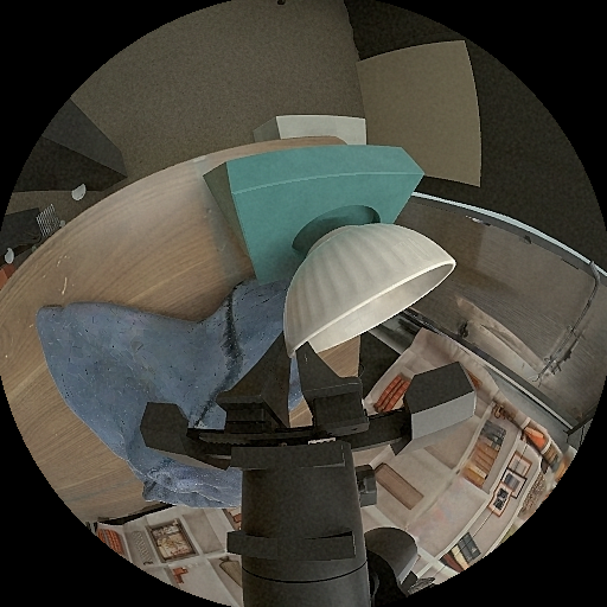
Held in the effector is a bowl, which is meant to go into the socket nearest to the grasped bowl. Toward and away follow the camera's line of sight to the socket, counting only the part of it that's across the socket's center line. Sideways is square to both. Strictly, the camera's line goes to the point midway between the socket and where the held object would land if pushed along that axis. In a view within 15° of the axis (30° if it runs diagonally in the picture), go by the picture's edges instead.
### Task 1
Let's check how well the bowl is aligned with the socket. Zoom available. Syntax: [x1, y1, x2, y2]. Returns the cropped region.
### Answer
[210, 150, 420, 360]
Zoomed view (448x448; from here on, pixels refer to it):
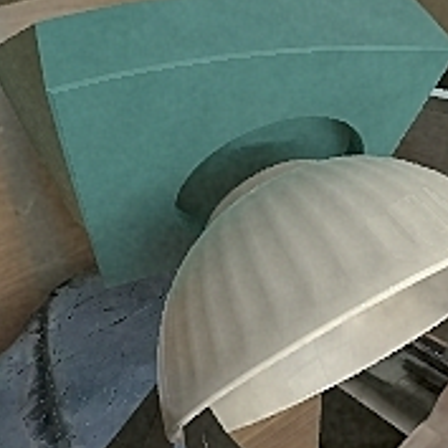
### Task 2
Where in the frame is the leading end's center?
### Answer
x=270, y=209
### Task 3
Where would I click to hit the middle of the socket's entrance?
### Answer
x=272, y=186
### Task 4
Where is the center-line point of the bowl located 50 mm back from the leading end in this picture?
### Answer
x=335, y=319
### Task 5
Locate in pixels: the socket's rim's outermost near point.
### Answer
x=248, y=131
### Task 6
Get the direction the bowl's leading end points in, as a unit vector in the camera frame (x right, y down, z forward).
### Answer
[-0.41, -0.86, 0.32]
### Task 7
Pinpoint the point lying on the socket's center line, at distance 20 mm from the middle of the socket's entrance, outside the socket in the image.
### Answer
x=292, y=228
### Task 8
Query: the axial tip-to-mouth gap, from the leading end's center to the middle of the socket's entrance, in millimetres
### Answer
8.2 mm
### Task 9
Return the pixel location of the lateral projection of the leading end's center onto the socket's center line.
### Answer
x=280, y=203
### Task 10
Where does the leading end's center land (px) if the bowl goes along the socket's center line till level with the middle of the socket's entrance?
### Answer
x=263, y=193
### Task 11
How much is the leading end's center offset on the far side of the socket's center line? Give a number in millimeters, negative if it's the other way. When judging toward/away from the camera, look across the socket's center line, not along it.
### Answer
2.0
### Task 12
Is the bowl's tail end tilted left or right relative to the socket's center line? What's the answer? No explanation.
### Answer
Right
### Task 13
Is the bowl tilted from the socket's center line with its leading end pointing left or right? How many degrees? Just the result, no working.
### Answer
Left, 7 degrees
